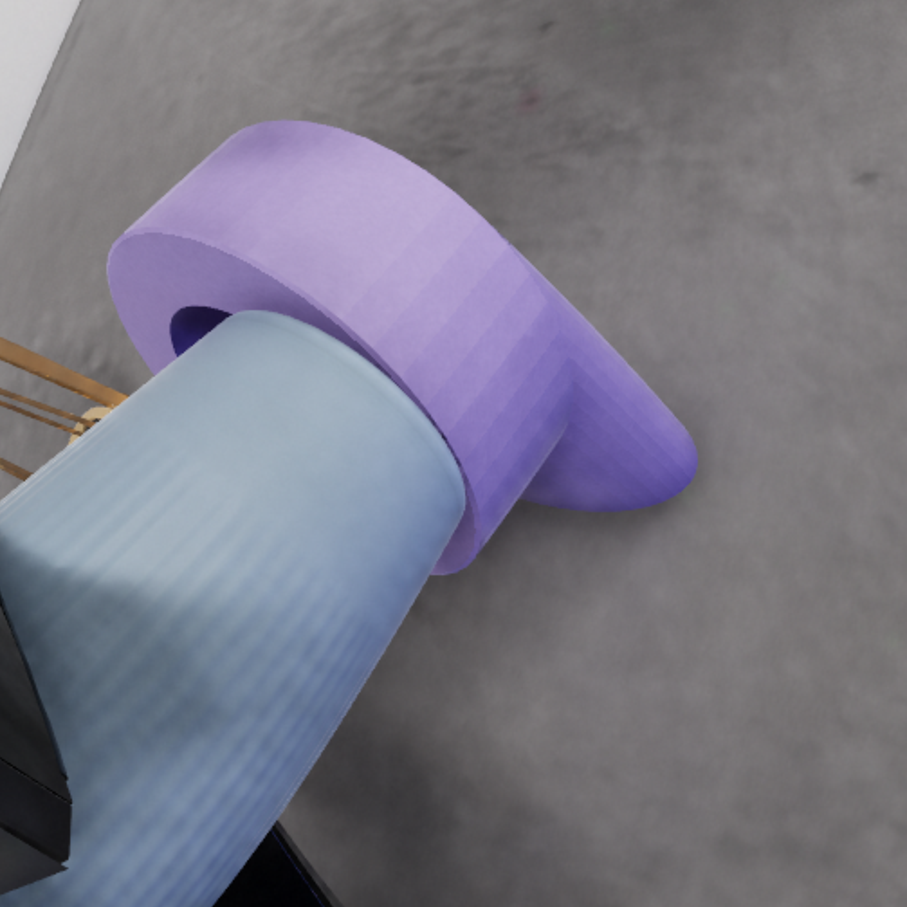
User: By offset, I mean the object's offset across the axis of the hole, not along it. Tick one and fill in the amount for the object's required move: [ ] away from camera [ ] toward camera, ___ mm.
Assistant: Away from camera, 24.3 mm
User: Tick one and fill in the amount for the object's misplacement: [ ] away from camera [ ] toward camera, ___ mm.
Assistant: Toward camera, 24.3 mm
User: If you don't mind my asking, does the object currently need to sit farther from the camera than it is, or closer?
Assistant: farther
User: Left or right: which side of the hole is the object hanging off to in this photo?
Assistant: right
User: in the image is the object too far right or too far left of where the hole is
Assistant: too far right
